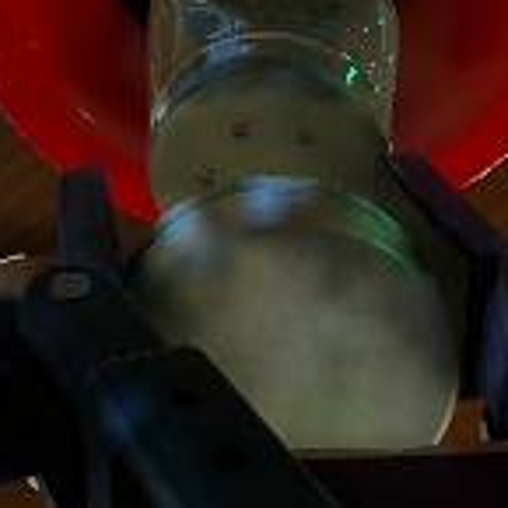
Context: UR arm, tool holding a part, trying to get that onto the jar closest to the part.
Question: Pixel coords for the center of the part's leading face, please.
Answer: [276, 328]

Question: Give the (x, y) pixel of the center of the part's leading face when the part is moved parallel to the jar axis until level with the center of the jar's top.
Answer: [266, 182]

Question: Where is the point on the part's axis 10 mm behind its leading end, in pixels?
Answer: [292, 370]

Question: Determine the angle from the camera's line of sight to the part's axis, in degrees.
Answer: 35

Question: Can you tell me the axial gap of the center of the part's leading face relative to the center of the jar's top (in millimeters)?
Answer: 36.0

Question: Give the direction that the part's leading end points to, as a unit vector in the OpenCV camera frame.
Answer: [0.00, -0.32, 0.95]

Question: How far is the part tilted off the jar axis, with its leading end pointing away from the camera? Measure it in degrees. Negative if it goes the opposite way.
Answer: 9

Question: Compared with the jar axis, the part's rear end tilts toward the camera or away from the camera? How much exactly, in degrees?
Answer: 9° toward

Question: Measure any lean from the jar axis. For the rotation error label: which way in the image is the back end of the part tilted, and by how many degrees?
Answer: Right, 10°

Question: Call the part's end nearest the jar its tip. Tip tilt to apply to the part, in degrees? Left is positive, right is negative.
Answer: -10°

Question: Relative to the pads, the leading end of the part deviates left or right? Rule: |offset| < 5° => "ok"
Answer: ok
